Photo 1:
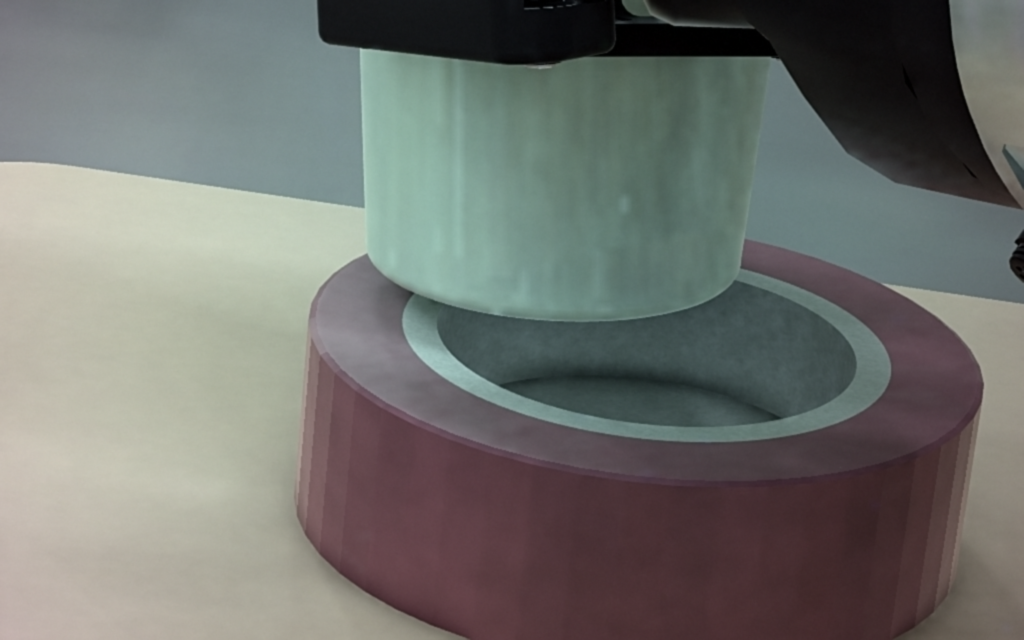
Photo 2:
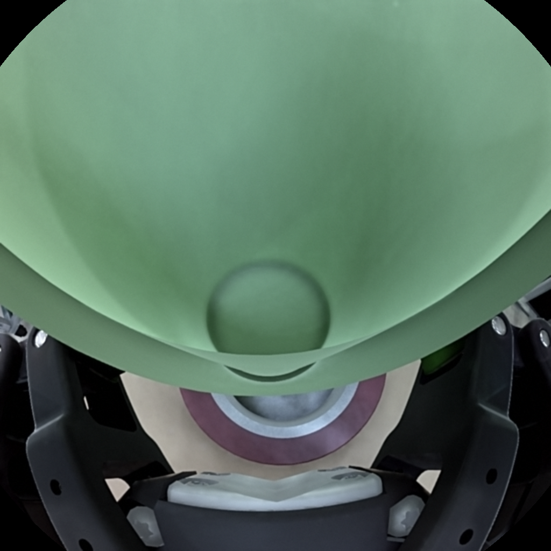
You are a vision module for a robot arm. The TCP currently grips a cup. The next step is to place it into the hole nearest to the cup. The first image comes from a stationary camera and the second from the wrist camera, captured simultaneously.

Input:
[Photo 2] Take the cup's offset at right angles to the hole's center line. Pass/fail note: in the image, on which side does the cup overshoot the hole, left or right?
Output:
Left

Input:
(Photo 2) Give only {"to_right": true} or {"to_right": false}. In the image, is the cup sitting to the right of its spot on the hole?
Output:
{"to_right": false}

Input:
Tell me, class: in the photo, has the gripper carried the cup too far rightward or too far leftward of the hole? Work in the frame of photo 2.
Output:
It has carried it too far leftward.

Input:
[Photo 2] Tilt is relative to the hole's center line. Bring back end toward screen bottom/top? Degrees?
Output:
Toward screen bottom, 4.1°

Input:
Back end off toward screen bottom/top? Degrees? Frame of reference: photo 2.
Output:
Toward screen top, 4.1°

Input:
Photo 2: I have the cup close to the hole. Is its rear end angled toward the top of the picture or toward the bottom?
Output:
Top

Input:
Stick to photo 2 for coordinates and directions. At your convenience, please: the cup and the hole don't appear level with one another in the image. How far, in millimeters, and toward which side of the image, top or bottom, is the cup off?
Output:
Toward the top, 20.4 mm
